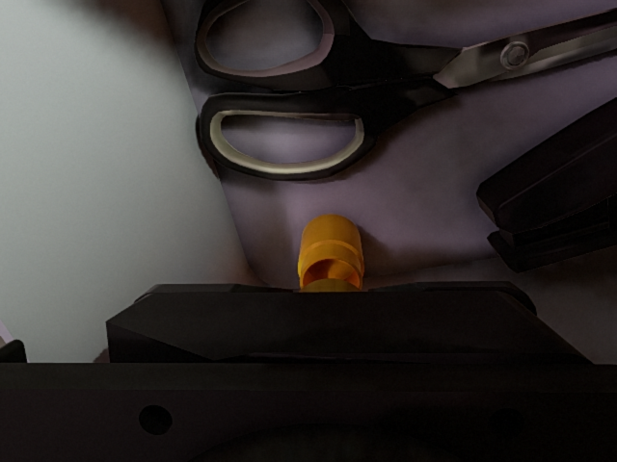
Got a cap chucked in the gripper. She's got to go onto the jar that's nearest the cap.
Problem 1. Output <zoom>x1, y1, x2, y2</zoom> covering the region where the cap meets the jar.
<zoom>280, 220, 430, 370</zoom>
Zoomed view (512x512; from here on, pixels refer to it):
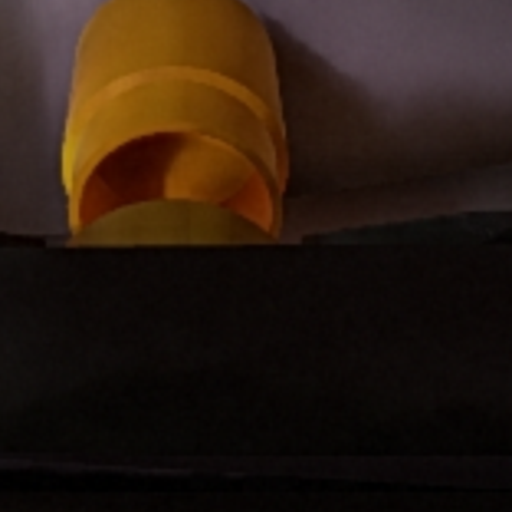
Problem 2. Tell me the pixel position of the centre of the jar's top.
(174, 214)
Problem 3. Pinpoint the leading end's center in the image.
(173, 327)
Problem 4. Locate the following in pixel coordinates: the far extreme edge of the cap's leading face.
(174, 448)
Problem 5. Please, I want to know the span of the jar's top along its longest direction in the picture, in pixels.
214 px
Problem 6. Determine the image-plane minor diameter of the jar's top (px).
179 px
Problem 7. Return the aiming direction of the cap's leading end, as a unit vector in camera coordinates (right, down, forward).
[0.05, -0.31, 0.95]
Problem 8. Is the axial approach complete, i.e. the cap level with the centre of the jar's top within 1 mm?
no
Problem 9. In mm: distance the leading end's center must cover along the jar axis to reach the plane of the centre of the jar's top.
19.8 mm
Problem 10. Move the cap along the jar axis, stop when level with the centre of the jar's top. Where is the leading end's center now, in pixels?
(173, 217)
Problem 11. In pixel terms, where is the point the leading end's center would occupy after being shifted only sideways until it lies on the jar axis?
(175, 324)
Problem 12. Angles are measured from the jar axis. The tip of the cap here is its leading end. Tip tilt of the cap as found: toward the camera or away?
As found, the tip is tilted 9° away from the camera.
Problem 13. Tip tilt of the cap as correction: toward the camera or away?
As correction, the tip should be tilted 9° toward the camera.
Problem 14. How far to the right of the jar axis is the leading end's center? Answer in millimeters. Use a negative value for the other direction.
-0.1
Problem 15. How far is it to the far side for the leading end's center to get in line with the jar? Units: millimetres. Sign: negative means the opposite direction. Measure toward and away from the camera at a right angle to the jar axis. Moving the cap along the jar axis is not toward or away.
-0.4
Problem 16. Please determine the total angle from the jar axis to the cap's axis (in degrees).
9 degrees
